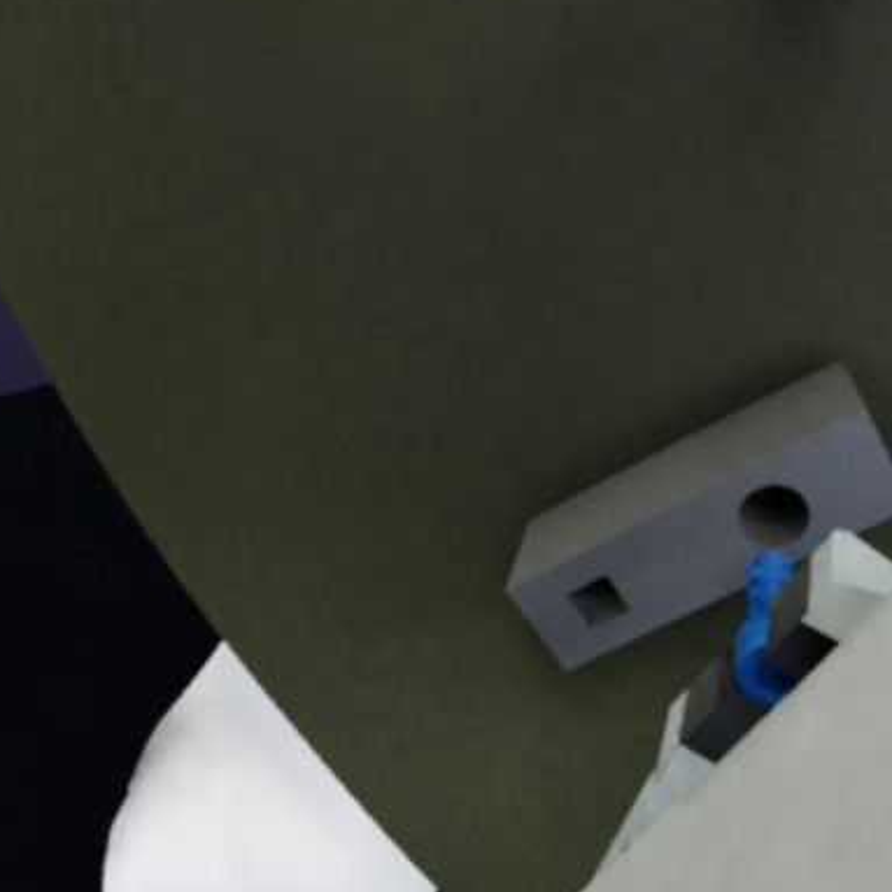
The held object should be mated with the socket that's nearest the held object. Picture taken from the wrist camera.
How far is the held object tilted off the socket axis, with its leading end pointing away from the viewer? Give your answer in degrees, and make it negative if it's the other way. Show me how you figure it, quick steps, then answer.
If it were straight, the held object would be seen about 29° from end-on
It's seen about 32° from end-on
Its tail end leans 32 - 29 = 3° away from the viewer, so its leading end points toward the viewer
Answer: -3

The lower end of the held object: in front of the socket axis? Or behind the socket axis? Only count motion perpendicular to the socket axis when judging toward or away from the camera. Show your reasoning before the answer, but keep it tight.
Leading end at (772, 572), socket at (773, 516)
Gap along the axis ≈ 17.4 mm
Pushed straight in, it lands at (765, 525)
Its miss has a component of 7.8 px away from the viewer
Scale that way ≈ 4.95 px/mm
Offset = 7.8 / 4.95 = 1.6 mm
Answer: behind

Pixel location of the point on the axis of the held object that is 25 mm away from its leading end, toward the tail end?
(779, 664)

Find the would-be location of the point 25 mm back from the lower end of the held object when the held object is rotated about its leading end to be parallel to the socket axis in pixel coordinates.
(784, 657)

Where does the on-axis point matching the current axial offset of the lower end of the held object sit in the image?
(781, 562)
